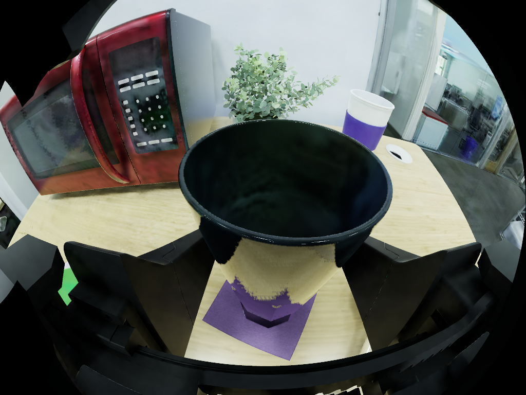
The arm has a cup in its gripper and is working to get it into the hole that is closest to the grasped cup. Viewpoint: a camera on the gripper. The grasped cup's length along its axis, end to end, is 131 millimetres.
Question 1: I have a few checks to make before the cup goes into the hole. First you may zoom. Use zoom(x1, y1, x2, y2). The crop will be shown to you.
zoom(120, 115, 400, 395)
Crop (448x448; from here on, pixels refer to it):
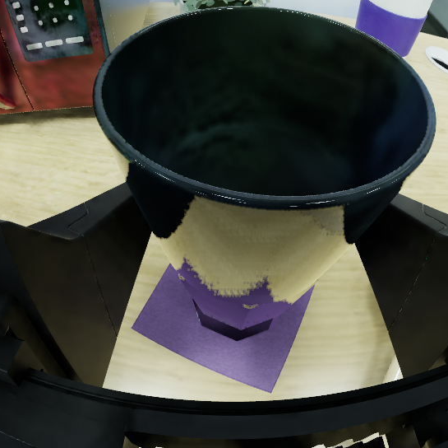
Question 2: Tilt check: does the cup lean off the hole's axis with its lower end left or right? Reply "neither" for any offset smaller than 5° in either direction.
neither
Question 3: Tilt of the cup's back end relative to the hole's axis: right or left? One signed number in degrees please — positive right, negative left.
-1
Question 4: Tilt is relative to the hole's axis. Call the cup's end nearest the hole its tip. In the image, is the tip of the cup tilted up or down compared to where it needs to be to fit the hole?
down
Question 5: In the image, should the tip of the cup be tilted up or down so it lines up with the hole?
up
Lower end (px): (241, 283)
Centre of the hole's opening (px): (238, 293)
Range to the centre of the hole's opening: 20.1 cm
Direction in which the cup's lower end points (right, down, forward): [-0.02, 0.74, 0.67]
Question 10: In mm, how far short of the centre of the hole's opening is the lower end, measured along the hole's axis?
Unclear when looking along the axis: probably 15 to 36 mm. A look from the side would help.
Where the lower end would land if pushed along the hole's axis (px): (239, 293)
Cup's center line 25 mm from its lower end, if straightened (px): (245, 270)
